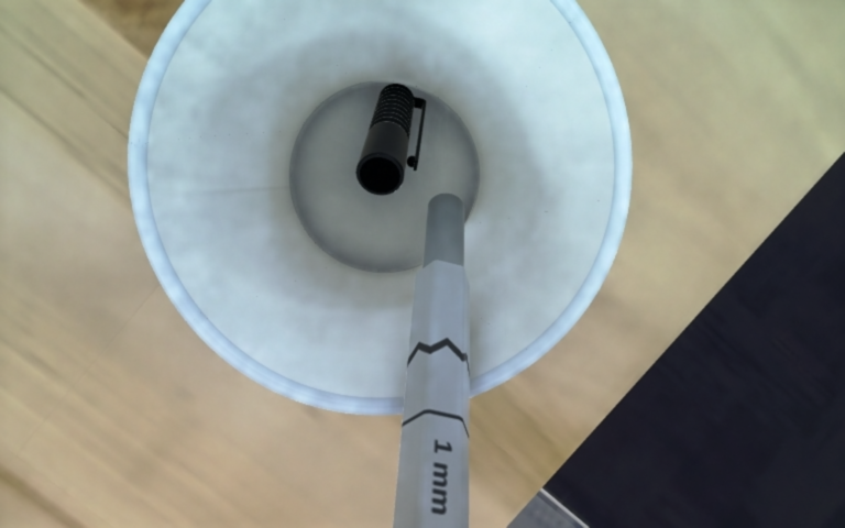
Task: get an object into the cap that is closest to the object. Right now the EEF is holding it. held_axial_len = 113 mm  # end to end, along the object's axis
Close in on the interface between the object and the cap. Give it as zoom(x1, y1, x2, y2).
zoom(250, 50, 550, 350)
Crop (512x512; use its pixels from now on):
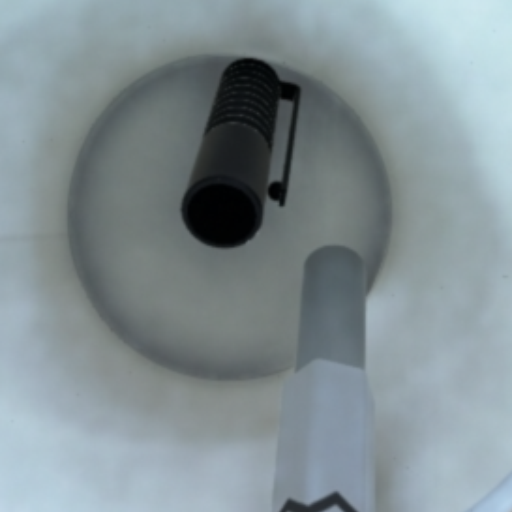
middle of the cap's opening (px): (221, 214)
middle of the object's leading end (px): (334, 271)
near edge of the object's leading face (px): (339, 245)
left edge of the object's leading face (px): (303, 267)
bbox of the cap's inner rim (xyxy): [187, 184, 255, 243]
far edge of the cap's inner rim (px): (218, 243)
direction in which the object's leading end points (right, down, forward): [0.05, -0.63, 0.77]
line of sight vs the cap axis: 31.3°
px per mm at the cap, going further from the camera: 5.8
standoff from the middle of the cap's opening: 11.8 mm
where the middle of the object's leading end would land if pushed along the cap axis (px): (337, 228)
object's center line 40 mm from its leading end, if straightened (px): (322, 466)
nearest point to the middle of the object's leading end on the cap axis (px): (212, 257)
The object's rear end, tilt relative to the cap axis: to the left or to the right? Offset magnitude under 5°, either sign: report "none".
none
